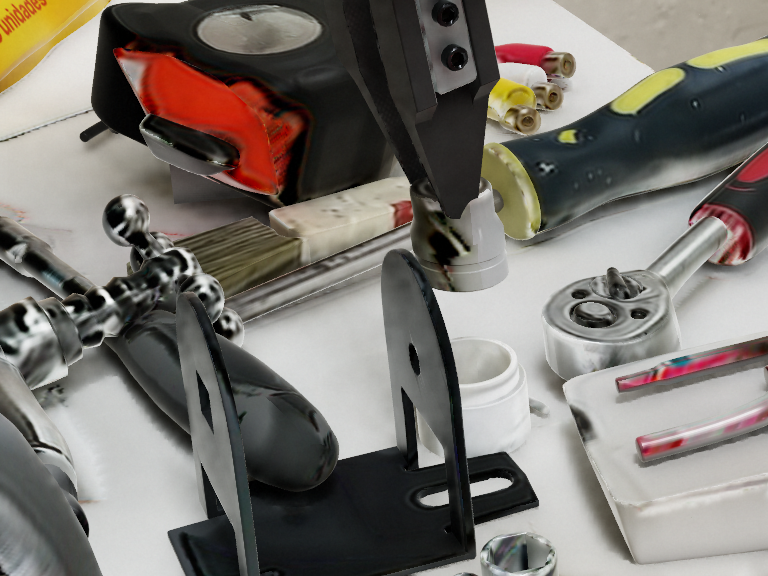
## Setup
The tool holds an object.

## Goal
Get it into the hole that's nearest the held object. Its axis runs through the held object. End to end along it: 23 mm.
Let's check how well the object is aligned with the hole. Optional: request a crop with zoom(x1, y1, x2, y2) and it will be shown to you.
zoom(320, 120, 660, 460)
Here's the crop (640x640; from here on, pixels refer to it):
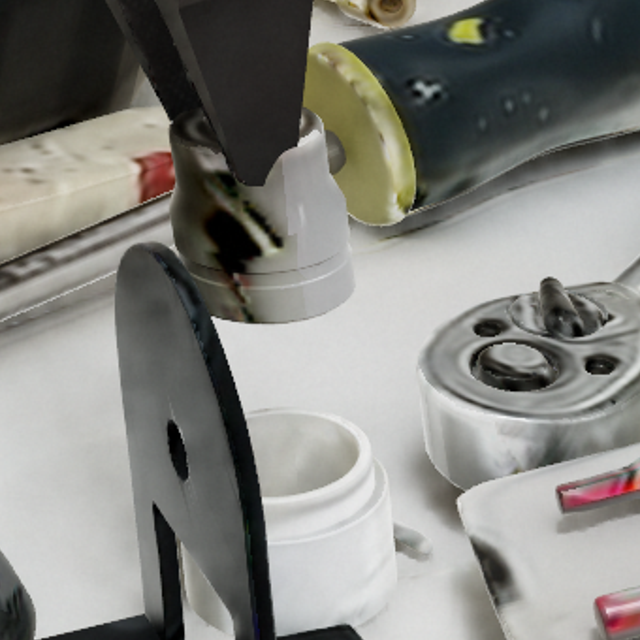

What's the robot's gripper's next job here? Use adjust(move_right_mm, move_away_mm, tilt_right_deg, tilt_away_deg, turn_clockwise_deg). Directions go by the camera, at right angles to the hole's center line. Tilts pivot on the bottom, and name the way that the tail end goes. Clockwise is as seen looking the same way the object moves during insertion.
adjust(-0.4, 12.1, 1, 0, 0)
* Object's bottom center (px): (269, 291)
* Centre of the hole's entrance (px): (277, 453)
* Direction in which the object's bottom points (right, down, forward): [0.09, 0.88, 0.46]
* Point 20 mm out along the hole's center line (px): (267, 312)
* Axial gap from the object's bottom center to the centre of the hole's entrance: 29.1 mm
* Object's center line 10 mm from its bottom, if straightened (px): (264, 216)
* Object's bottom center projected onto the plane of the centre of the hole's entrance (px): (283, 502)
